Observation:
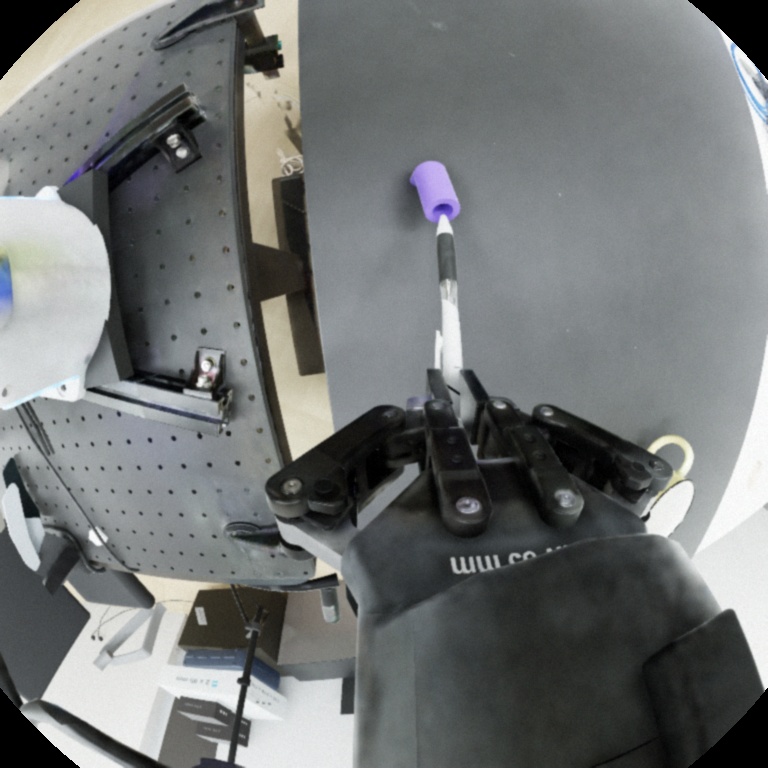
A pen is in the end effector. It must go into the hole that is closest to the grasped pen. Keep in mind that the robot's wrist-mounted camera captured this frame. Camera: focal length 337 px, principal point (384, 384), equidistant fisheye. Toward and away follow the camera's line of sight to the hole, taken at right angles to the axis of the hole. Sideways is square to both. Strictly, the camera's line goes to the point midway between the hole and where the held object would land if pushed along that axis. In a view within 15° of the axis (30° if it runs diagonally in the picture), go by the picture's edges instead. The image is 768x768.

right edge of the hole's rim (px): (452, 208)
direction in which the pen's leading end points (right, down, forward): [0.03, -0.97, 0.25]
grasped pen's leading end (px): (443, 216)
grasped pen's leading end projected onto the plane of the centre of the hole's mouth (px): (442, 213)
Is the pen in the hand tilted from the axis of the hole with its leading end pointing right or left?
right
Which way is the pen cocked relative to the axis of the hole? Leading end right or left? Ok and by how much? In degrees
right, 9°
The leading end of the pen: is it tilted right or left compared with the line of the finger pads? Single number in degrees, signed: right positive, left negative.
2
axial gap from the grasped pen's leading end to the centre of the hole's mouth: 2 mm
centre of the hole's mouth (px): (442, 211)
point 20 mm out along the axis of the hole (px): (449, 233)
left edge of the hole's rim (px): (432, 213)
